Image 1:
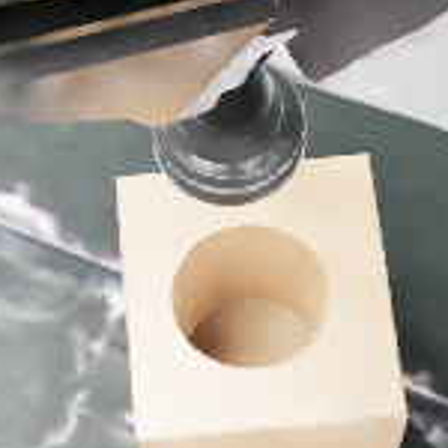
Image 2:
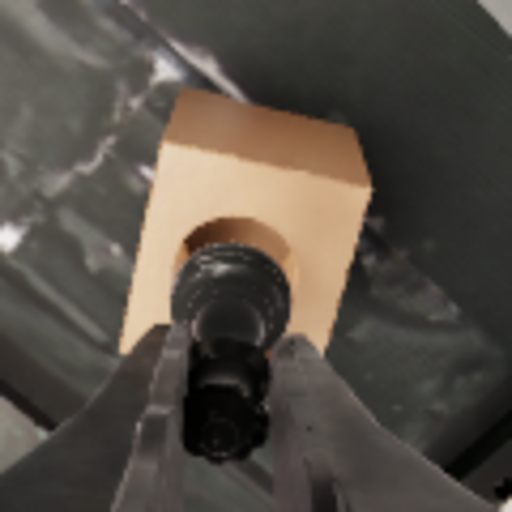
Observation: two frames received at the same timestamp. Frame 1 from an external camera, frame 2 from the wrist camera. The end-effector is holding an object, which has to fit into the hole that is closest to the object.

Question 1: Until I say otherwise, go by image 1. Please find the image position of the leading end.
(229, 139)
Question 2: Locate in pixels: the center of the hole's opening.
(250, 295)
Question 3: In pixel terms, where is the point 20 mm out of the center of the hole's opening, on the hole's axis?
(247, 226)
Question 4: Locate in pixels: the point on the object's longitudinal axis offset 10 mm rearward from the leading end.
(228, 95)
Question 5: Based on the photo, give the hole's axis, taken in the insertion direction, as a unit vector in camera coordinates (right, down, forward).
[0.00, 0.31, 0.95]
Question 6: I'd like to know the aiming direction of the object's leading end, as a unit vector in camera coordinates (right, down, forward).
[-0.01, 0.25, 0.97]
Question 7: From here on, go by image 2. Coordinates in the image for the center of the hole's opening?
(234, 275)
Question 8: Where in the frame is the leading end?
(231, 296)
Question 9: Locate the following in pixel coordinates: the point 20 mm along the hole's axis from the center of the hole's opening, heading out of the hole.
(231, 320)
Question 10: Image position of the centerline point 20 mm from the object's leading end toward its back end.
(226, 360)
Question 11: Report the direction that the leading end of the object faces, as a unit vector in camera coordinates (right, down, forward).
[0.02, -0.41, 0.91]
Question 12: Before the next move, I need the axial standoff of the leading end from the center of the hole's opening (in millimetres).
29
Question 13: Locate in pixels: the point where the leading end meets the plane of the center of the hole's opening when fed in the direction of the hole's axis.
(236, 235)
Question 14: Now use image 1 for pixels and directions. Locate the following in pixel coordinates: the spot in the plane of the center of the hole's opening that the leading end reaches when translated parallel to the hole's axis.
(235, 249)
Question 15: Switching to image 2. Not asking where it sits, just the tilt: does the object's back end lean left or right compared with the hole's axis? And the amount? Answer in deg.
0 deg
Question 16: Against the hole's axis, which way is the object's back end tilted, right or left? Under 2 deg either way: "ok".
ok
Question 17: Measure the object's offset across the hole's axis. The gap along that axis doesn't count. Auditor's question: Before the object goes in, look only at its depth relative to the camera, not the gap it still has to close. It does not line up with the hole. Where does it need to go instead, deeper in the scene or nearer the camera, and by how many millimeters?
Deeper in the scene, 8 mm
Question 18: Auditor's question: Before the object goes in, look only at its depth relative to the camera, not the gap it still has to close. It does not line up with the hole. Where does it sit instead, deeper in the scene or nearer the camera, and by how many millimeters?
Nearer the camera, 8 mm
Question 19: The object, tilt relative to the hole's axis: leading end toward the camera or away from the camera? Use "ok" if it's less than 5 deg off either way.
ok
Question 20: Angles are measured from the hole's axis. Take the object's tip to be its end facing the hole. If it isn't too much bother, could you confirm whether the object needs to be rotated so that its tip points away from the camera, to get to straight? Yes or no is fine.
Yes
